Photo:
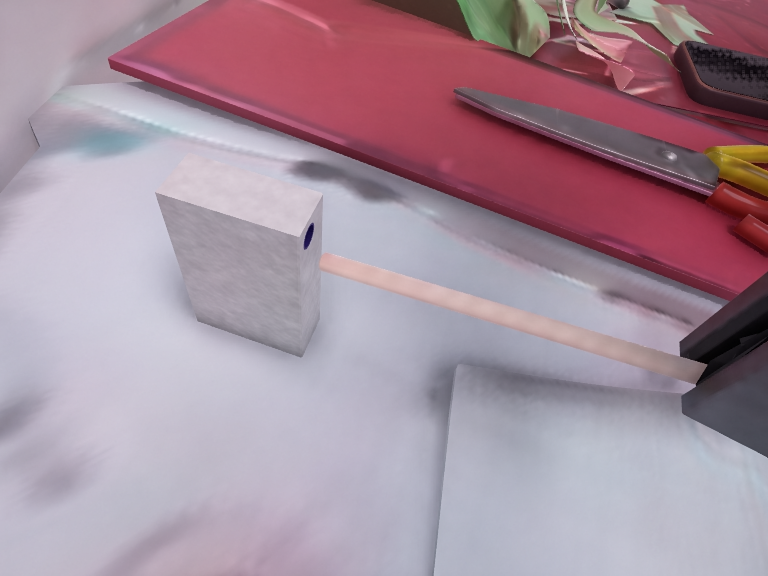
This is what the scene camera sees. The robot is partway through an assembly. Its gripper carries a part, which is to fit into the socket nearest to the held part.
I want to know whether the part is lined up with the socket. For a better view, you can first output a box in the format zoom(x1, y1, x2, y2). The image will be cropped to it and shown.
zoom(210, 130, 450, 370)
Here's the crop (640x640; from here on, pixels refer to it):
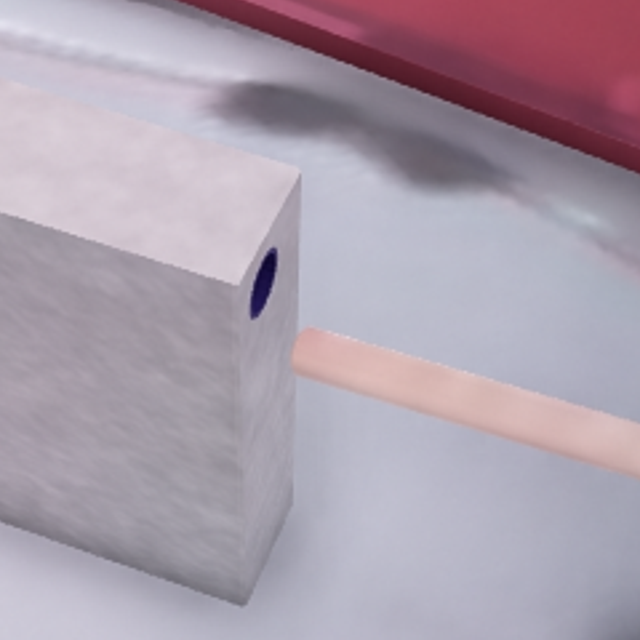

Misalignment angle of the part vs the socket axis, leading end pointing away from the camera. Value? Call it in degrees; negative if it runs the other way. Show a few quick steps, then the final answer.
If it were straight, the part would be seen about 78° from end-on
It's seen about 70° from end-on
Its back end leans 78 - 70 = 8° towards the camera, so its leading end points away from the camera
=> 8

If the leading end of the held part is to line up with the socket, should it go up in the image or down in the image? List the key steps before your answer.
Leading end at (299, 349), socket at (263, 283)
Gap along the axis ≈ 6.5 mm
Pushed straight in, it lands at (224, 326)
Its miss has a component of 52.6 px down in the image
Scale that way ≈ 11.85 px/mm
Offset = 52.6 / 11.85 = 4.4 mm
=> Up

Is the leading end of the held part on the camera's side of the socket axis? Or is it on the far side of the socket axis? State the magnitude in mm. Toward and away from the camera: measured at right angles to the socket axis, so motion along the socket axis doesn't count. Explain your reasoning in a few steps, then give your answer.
Leading end at (299, 349), socket at (263, 283)
Gap along the axis ≈ 6.5 mm
Pushed straight in, it lands at (224, 326)
Its miss has a component of 25.6 px towards the camera
Scale that way ≈ 3.08 px/mm
Offset = 25.6 / 3.08 = 8.3 mm
=> Camera's side, 8.3 mm

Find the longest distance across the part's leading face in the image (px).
51 px

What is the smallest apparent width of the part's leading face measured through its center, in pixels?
18 px

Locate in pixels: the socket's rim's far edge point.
(271, 286)

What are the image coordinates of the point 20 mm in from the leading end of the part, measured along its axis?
(532, 419)

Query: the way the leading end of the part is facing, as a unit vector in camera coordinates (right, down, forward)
[-0.93, -0.28, 0.22]

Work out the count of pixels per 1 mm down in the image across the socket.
11.5

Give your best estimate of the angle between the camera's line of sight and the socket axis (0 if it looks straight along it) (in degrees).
76°

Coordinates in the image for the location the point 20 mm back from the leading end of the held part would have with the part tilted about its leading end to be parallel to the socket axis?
(534, 423)
